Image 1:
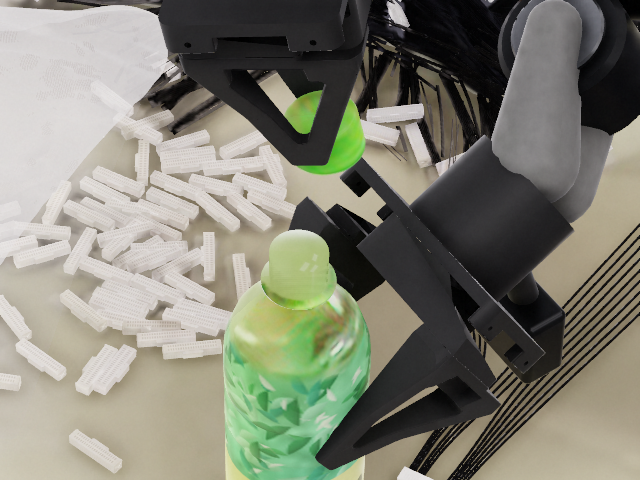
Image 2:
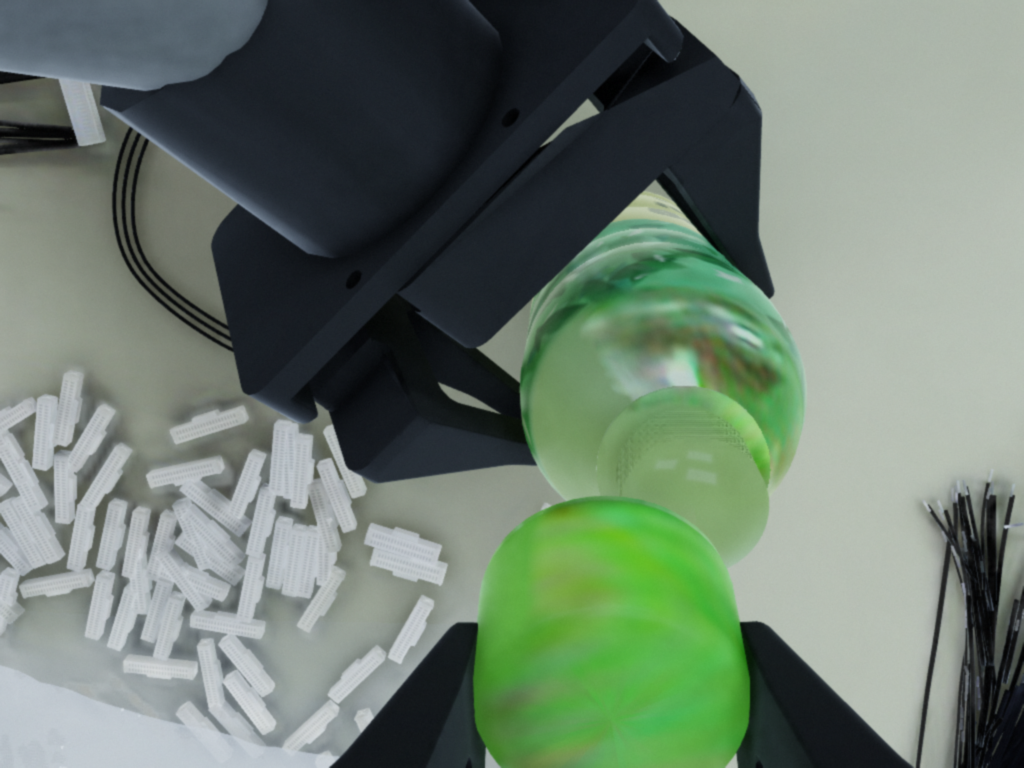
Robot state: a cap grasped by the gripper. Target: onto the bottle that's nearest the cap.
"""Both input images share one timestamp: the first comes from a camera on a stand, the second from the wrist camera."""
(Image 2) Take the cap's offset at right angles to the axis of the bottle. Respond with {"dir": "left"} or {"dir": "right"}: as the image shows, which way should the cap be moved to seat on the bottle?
{"dir": "right"}
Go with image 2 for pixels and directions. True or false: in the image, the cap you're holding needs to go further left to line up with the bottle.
False
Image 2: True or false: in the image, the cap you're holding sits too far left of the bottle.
True
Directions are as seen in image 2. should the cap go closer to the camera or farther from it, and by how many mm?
farther from the camera, 10 mm
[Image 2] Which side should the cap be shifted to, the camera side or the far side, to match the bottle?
The far side, 10 mm.
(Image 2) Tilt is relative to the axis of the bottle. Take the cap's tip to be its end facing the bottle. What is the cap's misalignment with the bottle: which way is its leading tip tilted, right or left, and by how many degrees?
Right, 2 degrees
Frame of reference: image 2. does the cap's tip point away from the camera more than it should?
no
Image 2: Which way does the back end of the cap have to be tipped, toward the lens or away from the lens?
Toward the lens
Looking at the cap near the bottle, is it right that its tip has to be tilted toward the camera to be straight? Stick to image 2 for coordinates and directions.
No
